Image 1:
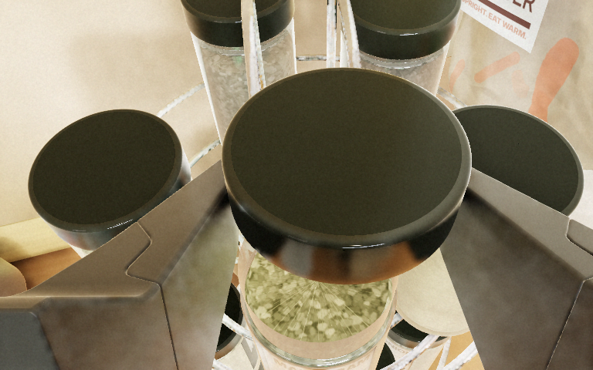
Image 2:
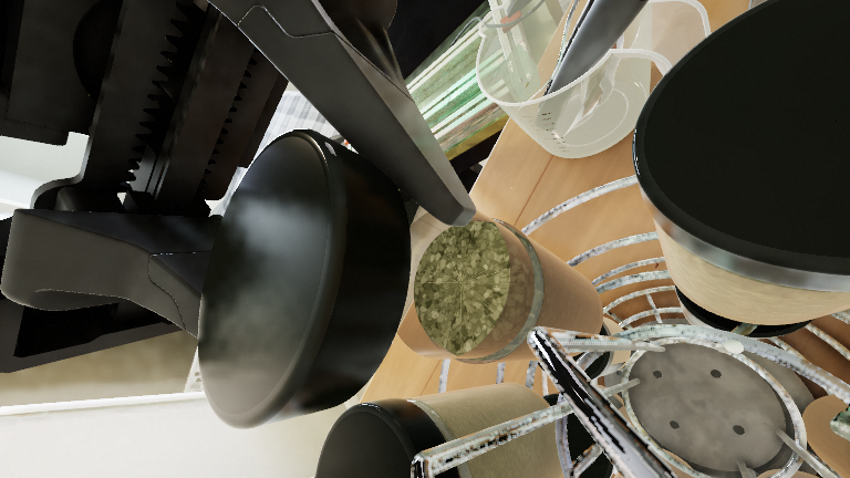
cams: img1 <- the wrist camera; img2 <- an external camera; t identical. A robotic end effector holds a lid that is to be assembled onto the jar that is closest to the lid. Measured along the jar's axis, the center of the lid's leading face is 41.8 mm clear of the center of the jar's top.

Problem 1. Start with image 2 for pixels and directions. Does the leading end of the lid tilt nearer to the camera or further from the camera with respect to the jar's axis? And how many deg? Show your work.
Leading end at (321, 272)
10 mm back along its center line: (265, 264)
If it were straight, that would be at (265, 260)
The difference has a component of 1.4 px nearer to the camera
At about 2.18 px/mm, that's 1.4 / 2.18 = 0.6 mm
Its tail end leans asin(0.6 / 10) = 3° that way, so its leading end points further from the camera
Answer: Further, 3°

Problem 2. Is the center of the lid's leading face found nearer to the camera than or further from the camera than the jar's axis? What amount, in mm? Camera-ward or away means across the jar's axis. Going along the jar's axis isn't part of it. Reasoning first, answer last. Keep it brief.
Image 2: leading end at (321, 272), jar at (461, 282)
Image 1: leading end at (341, 184), jar at (317, 279)
Let g be the gap along the axis, d the offset away from image 2's camera, and s the offset downward in image 2
s ≈ 5.5 mm
In image 2 it looks 25.2 mm out along the axis: 0.58 g + 0.81 d - 0.05 s = 25.2
In image 1 it looks 18.5 mm out along the axis: 0.4 g - 0.76 d + 0.51 s = 18.5
Solving: g = 41.9 mm, d = 1.4 mm
Answer: Further, 1.4 mm

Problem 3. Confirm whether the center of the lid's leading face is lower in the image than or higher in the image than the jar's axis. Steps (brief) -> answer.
Leading end at (321, 272), jar at (461, 282)
Gap along the axis ≈ 41.8 mm
Pushed straight on, it lands at (453, 300)
Its miss has a component of 19.4 px toward the bottom of the picture
Scale that way ≈ 3.5 px/mm
Offset = 19.4 / 3.5 = 5.5 mm
Answer: Lower

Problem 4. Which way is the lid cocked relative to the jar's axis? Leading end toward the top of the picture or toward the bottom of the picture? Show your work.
Leading end at (321, 272)
10 mm back along its center line: (265, 264)
If it were straight, that would be at (265, 260)
The difference has a component of 3.9 px toward the bottom of the picture
At about 6.38 px/mm, that's 3.9 / 6.38 = 0.6 mm
Its tail end leans asin(0.6 / 10) = 3° that way, so its leading end points toward the top of the picture
Answer: Up

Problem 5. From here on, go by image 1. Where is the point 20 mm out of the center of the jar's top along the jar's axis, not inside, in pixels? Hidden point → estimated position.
(317, 244)

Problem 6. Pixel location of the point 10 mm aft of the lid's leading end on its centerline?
(344, 149)

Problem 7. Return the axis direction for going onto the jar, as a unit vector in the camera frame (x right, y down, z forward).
[0.05, 0.57, 0.82]

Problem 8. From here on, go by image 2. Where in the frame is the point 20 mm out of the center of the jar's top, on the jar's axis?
(413, 268)

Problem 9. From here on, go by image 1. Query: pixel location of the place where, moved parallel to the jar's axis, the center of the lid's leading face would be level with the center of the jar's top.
(337, 271)
